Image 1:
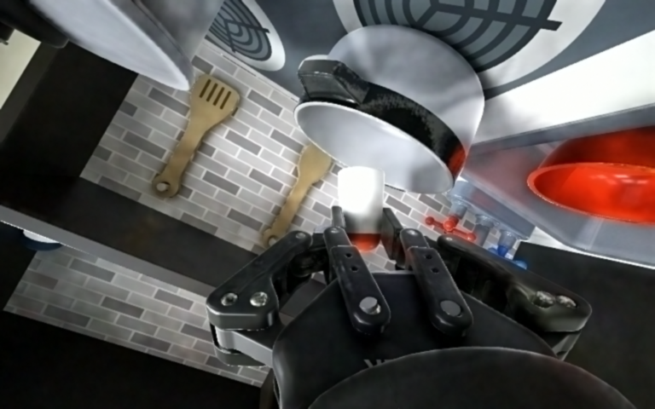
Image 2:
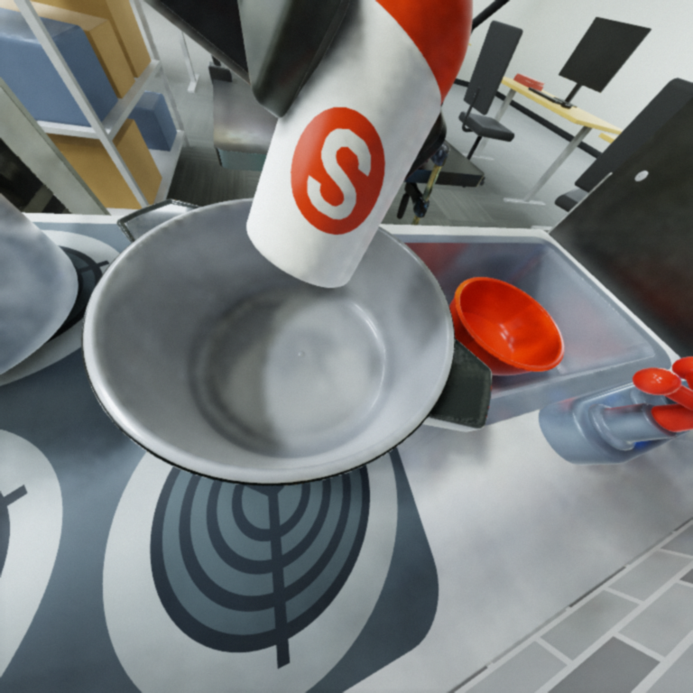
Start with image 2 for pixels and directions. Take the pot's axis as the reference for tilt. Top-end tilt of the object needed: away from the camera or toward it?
The top end needs tilting 14° toward the camera.
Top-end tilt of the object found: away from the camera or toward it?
The top end is tilted 14° away from the camera.
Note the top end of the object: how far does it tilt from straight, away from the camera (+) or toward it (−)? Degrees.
14°
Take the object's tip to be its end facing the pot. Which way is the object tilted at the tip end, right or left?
Left
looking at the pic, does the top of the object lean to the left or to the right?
right
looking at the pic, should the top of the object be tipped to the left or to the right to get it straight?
left
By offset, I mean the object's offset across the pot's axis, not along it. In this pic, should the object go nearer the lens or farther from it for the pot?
Nearer
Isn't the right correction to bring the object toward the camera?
Yes
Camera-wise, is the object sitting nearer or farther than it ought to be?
farther
